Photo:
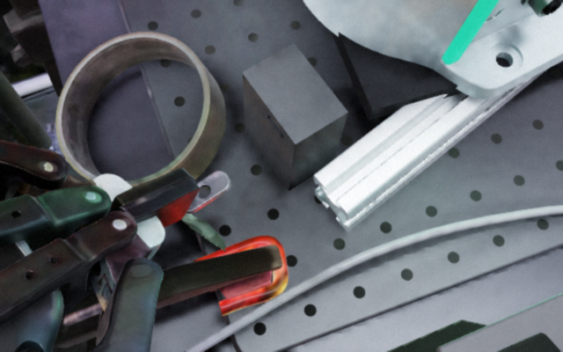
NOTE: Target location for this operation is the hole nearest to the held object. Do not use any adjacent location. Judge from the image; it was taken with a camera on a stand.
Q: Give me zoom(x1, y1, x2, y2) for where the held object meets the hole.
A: zoom(170, 80, 340, 250)
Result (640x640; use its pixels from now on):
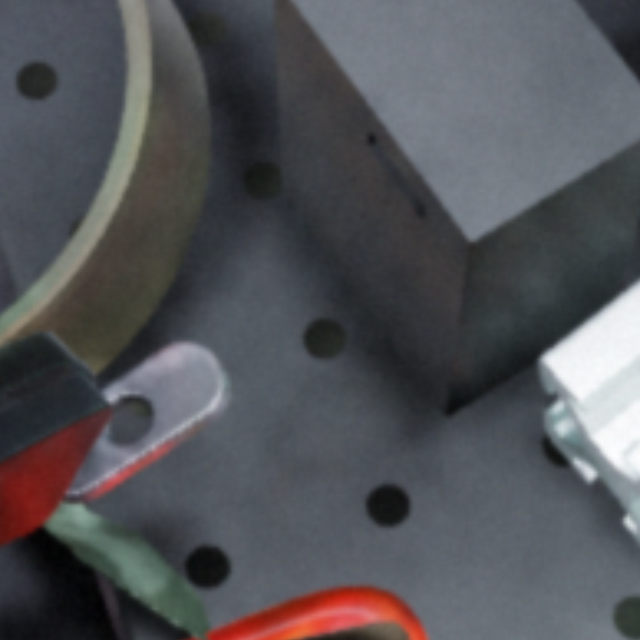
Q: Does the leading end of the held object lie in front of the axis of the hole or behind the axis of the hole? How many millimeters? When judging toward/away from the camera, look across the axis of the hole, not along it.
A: In front, 5.6 mm
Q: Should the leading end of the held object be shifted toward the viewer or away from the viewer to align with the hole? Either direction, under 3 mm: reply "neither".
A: Away
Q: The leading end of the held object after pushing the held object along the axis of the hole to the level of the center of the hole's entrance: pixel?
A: [442, 228]
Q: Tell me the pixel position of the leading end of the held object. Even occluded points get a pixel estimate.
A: [219, 364]
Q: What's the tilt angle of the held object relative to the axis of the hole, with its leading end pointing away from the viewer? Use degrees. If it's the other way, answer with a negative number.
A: -10
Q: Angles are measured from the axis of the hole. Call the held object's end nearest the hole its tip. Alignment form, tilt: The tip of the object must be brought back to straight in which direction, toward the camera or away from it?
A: The tip must be brought back 10° away from the camera.
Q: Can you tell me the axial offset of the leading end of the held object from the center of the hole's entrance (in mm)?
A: 30.3 mm
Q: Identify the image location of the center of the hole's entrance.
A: [395, 175]
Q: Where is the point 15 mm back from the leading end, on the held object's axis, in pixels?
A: [106, 437]
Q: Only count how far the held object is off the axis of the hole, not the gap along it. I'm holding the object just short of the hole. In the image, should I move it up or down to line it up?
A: up
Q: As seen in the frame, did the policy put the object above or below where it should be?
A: Below
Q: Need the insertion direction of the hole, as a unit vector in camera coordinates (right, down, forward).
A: [0.83, -0.51, 0.23]
